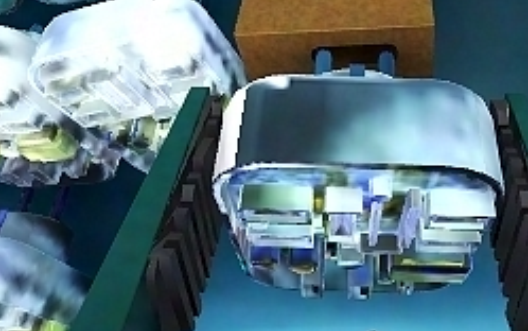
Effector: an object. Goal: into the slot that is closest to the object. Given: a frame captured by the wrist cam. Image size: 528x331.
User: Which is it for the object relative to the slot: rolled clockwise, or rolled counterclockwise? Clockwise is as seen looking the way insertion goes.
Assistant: Clockwise
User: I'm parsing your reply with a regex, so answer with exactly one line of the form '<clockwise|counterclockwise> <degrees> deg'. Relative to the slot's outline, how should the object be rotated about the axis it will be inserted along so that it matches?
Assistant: counterclockwise 7 deg
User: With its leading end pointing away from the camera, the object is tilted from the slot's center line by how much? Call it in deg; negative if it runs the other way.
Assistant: -7
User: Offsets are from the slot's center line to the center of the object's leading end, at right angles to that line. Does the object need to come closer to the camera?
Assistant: No.
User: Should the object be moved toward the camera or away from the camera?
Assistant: away from the camera
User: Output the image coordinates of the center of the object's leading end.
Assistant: (355, 52)
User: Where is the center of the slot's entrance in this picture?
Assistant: (354, 55)
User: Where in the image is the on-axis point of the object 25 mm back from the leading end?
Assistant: (354, 122)
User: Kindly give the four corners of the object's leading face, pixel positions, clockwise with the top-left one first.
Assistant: (318, 46), (392, 49), (391, 58), (318, 55)
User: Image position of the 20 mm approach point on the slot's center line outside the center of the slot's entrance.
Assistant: (353, 104)
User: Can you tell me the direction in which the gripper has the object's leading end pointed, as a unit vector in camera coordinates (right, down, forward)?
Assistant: [0.02, -0.79, 0.61]
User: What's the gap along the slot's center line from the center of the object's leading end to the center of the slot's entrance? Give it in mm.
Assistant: 1.1 mm
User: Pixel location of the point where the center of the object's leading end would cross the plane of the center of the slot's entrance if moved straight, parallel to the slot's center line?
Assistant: (355, 50)
